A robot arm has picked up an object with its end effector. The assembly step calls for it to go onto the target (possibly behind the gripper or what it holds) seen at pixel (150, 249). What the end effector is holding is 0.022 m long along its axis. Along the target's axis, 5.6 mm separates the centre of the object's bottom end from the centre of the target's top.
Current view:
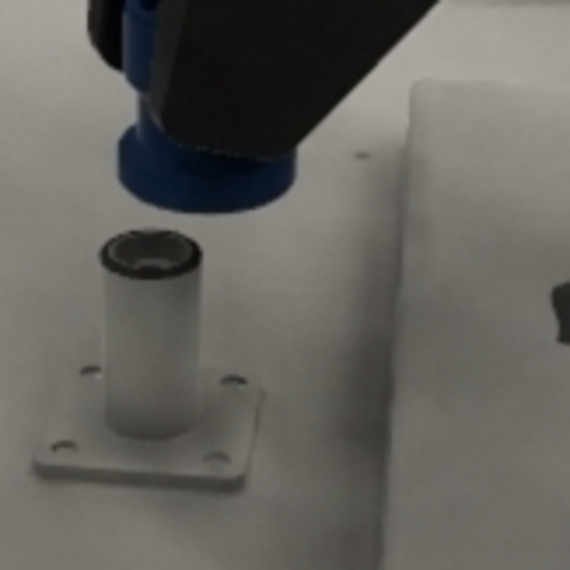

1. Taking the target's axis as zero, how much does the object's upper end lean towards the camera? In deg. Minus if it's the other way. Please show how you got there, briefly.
Lower end at (206, 179)
10 mm back along its center line: (207, 63)
If it were straight, that would be at (207, 63)
The difference has a component of 0.2 px farther from the camera
At about 4.44 px/mm, that's 0.2 / 4.44 = 0.0 mm
Its upper end leans asin(0.0 / 10) = 0° that way
Answer: 0

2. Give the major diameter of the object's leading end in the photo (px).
179 px

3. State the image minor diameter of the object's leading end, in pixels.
72 px

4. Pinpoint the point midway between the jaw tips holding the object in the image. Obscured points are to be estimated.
(197, 115)

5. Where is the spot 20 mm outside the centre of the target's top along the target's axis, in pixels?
(149, 17)

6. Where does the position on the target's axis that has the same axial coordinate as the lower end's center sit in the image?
(150, 187)

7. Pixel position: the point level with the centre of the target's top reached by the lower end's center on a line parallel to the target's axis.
(206, 241)
